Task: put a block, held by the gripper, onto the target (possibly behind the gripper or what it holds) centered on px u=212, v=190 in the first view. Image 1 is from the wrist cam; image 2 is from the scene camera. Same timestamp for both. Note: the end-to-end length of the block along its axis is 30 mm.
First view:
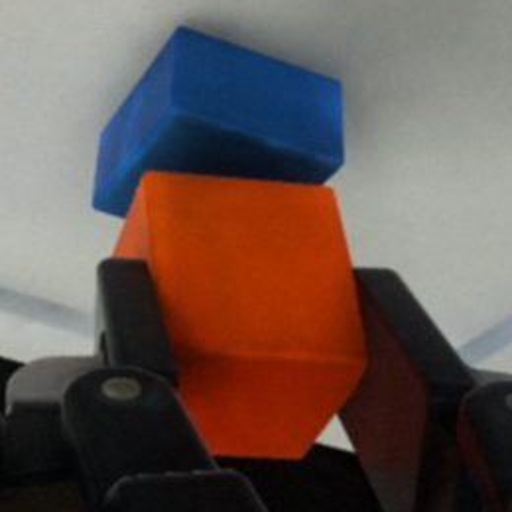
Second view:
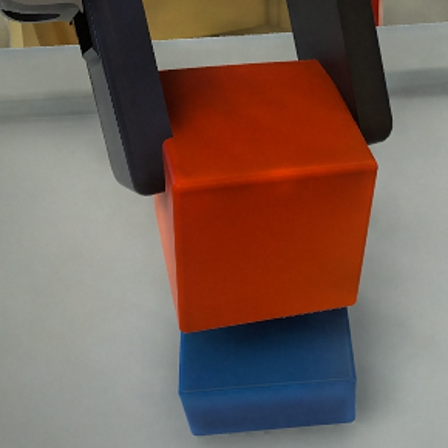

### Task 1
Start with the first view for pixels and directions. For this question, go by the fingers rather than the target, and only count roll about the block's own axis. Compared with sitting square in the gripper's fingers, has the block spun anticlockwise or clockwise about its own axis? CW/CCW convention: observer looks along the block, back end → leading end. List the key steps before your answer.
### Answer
Across its leading end, its midline runs from (120, 227) to (301, 241)
Square in the fingers, that would run from (118, 234) to (305, 234)
So it's rolled about 8° clockwise
=> Clockwise

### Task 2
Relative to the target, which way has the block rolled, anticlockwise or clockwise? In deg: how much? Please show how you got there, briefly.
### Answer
Across its leading end, its midline runs from (120, 227) to (301, 241)
Matched to the target, that would run from (125, 216) to (294, 251)
So it's rolled about 11° anticlockwise
=> 11 degrees anticlockwise

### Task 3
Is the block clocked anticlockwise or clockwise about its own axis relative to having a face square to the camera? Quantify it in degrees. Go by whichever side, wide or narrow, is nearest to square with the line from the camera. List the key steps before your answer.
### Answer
Across its leading end, its midline runs from (120, 227) to (301, 241)
Square to the camera, that would run from (118, 247) to (307, 221)
So it's rolled about 21° clockwise
=> 21 degrees clockwise

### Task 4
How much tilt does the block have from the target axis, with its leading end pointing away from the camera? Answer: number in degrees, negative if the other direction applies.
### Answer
4

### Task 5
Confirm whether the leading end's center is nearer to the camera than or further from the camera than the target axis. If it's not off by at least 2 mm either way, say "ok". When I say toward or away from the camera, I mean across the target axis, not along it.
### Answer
Nearer

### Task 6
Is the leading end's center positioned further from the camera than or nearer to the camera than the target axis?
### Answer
Nearer

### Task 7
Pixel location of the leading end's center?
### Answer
(211, 234)

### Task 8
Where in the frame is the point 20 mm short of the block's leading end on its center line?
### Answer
(229, 347)

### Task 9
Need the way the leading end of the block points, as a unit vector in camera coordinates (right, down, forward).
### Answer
[-0.01, -0.76, 0.65]

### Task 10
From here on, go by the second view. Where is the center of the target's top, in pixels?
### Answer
(264, 306)

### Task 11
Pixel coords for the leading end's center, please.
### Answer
(251, 258)

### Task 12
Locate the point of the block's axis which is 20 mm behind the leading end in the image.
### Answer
(255, 166)

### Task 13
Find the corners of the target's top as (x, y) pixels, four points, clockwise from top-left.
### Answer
(181, 242), (338, 229), (357, 379), (176, 396)

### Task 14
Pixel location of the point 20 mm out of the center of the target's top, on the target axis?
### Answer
(255, 235)

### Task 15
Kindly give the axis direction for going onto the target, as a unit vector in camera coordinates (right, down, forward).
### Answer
[-0.01, 0.66, 0.76]

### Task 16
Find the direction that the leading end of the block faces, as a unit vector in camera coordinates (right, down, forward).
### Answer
[-0.11, 0.75, 0.65]

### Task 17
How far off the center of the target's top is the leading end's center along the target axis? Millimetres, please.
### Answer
10.3 mm

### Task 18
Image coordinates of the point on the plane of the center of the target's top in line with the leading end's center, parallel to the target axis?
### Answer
(256, 293)

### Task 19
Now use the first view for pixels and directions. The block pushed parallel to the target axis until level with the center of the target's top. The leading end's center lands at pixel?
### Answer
(214, 179)
